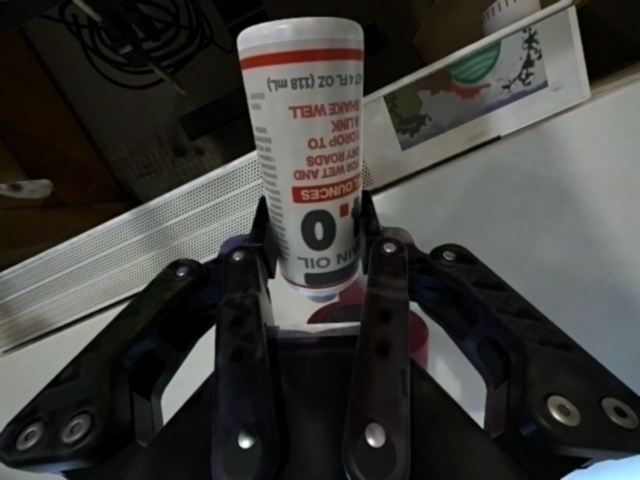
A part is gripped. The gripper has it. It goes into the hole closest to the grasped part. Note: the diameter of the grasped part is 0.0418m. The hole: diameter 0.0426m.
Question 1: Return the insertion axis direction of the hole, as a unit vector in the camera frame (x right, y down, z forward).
[0.06, 0.98, 0.20]
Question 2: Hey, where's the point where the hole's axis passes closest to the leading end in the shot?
[363, 290]
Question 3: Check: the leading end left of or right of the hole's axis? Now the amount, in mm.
23.1 mm left
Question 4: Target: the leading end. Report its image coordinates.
[322, 290]
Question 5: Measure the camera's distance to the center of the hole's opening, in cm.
15.4 cm
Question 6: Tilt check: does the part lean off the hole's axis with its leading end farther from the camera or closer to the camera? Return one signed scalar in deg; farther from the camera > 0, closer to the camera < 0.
20
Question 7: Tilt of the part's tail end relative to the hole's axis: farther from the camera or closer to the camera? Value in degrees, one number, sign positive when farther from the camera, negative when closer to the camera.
-20
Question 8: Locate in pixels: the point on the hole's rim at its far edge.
[361, 305]
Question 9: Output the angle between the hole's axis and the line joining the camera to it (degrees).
61
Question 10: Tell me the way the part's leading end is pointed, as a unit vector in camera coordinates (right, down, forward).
[0.07, 0.85, 0.52]
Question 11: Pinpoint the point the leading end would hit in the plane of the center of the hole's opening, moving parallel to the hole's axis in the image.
[324, 323]
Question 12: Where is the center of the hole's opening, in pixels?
[364, 322]
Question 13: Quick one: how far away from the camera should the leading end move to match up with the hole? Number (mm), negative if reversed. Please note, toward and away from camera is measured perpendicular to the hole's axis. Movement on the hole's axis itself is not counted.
-0.6
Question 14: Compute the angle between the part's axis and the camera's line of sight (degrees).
48
